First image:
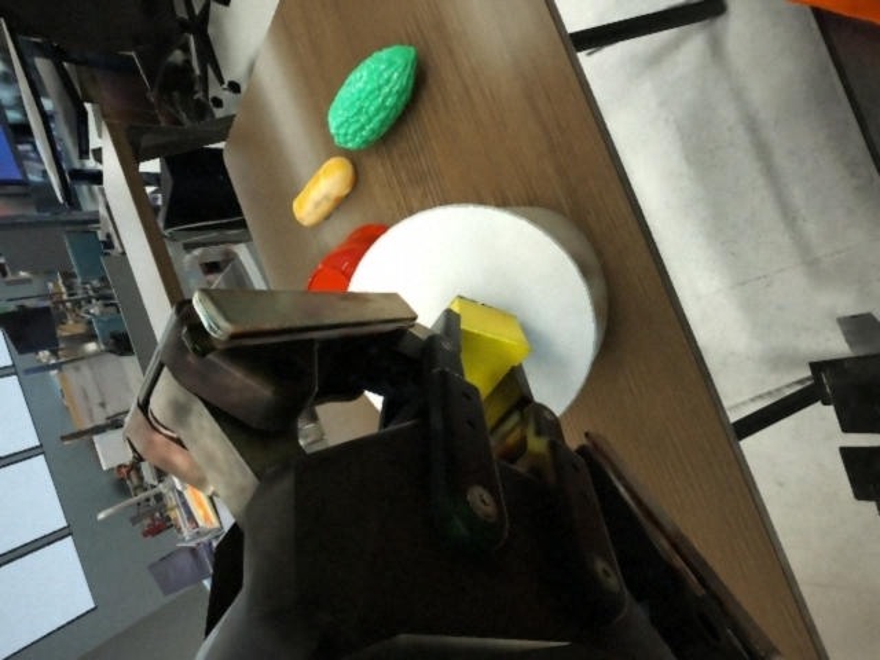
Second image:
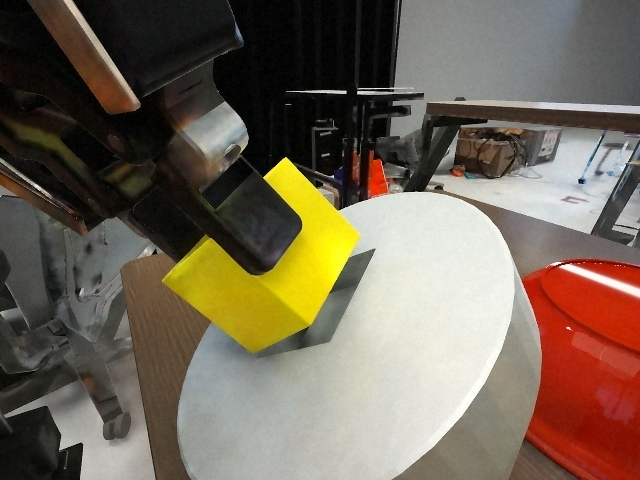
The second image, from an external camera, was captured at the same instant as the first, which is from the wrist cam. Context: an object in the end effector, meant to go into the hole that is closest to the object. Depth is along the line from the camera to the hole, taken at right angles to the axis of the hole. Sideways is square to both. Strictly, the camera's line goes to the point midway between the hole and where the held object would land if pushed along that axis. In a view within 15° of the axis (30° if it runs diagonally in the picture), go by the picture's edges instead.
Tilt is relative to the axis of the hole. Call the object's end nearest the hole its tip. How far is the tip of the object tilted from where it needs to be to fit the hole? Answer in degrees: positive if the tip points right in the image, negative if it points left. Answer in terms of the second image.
+6°

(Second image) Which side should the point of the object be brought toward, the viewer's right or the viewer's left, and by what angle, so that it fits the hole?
The viewer's left, 6°

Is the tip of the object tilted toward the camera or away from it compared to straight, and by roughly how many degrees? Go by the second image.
Toward the camera, 10°

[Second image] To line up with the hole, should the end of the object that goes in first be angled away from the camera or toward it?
away

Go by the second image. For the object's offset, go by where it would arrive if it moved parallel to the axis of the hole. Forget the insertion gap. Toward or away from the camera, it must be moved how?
Away from the camera

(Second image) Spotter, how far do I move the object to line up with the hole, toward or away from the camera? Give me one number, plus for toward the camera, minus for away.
-1.6 mm
